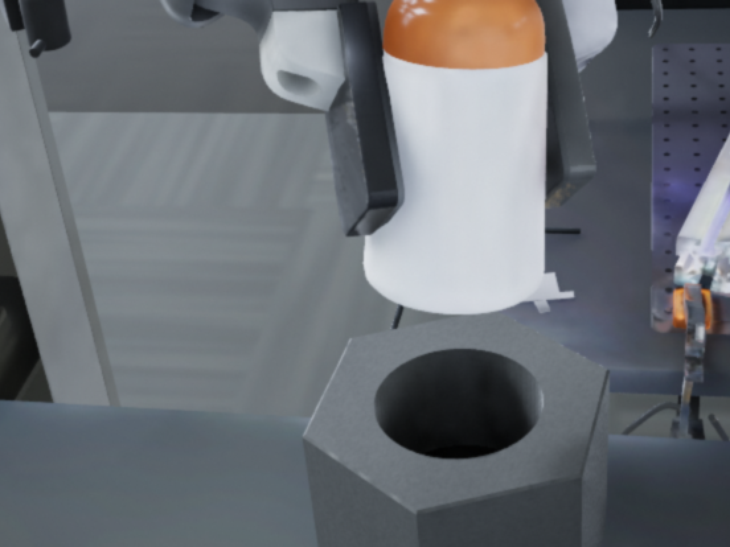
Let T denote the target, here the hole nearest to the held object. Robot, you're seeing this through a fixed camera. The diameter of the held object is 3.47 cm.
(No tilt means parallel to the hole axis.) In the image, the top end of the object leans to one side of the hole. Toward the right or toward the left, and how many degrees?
Toward the right, 5°

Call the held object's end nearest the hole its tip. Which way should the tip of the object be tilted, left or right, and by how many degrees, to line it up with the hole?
Right, 5 degrees

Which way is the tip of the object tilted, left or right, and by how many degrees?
Left, 5 degrees

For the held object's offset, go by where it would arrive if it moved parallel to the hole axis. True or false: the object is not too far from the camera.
True

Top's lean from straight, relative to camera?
12° away from the camera.
